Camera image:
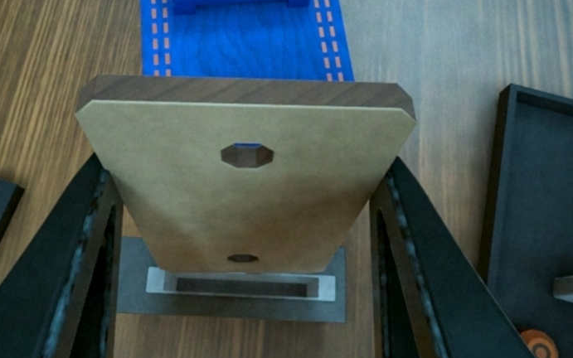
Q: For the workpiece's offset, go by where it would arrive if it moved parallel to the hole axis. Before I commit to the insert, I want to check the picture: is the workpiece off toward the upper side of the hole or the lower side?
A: It's off toward the upper side in the picture.
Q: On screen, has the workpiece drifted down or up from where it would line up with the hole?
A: Up
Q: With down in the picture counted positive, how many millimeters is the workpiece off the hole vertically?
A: -5.8 mm
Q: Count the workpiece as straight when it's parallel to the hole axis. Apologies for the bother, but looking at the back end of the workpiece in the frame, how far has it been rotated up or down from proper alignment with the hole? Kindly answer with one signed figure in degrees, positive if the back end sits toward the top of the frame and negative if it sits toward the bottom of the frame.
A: +9.7°
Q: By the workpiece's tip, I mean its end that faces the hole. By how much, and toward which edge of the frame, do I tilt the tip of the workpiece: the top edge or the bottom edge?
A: 9.7° toward the top edge
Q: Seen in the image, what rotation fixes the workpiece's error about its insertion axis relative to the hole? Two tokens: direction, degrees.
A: clockwise 2.2
